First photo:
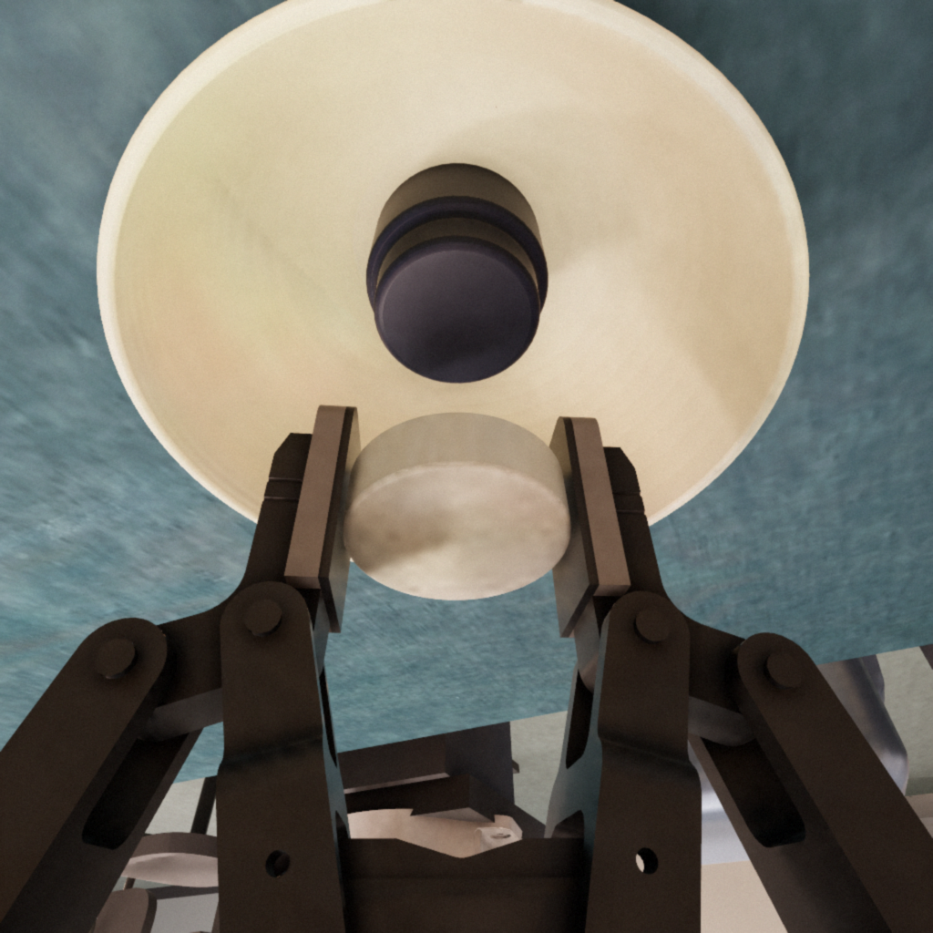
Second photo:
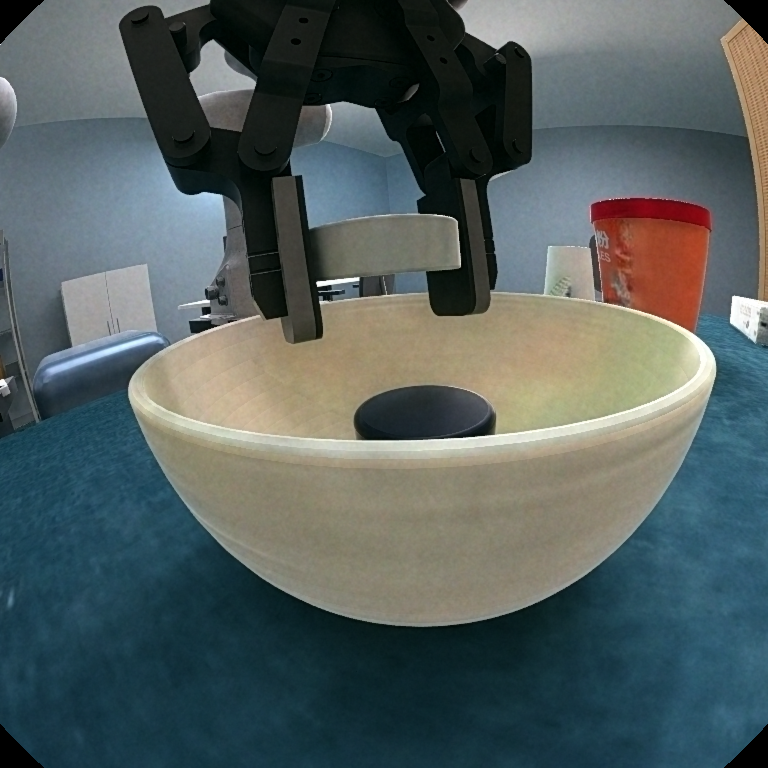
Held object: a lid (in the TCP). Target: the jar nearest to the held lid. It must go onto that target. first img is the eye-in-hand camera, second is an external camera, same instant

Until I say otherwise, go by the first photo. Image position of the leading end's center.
(456, 489)
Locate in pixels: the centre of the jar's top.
(457, 321)
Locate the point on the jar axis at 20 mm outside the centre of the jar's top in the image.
(457, 382)
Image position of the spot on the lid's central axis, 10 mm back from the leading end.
(457, 531)
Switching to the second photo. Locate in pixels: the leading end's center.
(382, 273)
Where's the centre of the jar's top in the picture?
(424, 406)
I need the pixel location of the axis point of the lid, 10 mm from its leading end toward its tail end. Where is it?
(379, 235)
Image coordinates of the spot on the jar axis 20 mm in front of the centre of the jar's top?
(420, 323)
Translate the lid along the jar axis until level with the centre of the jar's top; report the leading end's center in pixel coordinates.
(391, 388)
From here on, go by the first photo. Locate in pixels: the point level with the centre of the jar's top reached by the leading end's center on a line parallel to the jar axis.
(457, 385)
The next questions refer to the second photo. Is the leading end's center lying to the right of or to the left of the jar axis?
left
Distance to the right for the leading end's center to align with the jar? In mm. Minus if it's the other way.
8.1
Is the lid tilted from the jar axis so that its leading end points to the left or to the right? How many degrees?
1° right
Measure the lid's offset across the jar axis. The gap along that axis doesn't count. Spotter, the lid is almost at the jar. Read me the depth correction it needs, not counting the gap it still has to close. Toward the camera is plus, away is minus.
+14.5 mm
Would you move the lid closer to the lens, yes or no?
Yes
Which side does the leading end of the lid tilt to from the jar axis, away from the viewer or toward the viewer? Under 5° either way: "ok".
ok
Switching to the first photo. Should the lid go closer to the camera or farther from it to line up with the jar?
Closer
